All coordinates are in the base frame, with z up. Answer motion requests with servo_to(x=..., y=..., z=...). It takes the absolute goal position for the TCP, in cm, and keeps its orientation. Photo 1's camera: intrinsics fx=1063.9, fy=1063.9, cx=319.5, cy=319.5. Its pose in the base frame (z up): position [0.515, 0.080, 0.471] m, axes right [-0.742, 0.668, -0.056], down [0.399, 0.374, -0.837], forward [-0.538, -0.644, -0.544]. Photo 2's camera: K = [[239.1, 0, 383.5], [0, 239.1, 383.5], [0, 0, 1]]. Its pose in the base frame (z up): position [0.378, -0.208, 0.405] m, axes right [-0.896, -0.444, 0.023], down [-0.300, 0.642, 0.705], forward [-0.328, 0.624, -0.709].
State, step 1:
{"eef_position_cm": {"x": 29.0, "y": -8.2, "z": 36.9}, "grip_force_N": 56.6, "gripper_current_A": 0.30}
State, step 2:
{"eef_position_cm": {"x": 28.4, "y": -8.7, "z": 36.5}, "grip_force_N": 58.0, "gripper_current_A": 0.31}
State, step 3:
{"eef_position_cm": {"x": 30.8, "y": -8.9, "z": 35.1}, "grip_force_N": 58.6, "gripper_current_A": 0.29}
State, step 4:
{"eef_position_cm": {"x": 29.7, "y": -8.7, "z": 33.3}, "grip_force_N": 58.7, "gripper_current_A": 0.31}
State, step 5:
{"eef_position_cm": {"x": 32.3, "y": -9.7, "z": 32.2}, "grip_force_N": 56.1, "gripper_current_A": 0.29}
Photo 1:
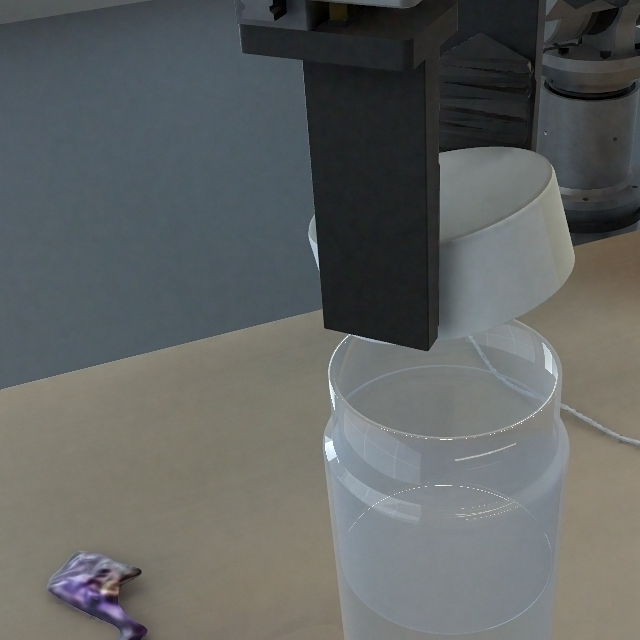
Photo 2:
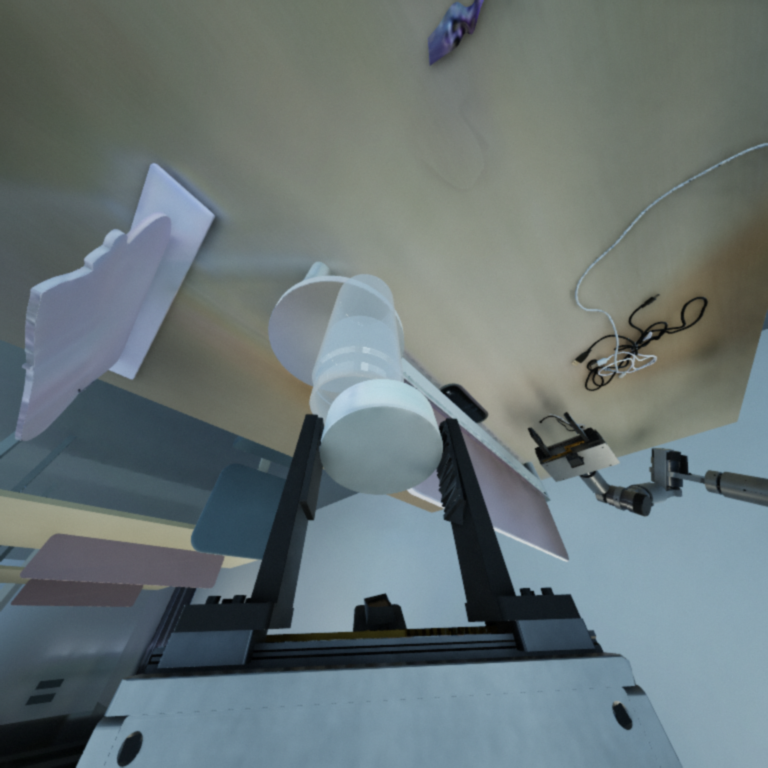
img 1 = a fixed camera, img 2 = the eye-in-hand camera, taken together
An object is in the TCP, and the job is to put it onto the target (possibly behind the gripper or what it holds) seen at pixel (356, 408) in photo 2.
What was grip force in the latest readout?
56.1 N
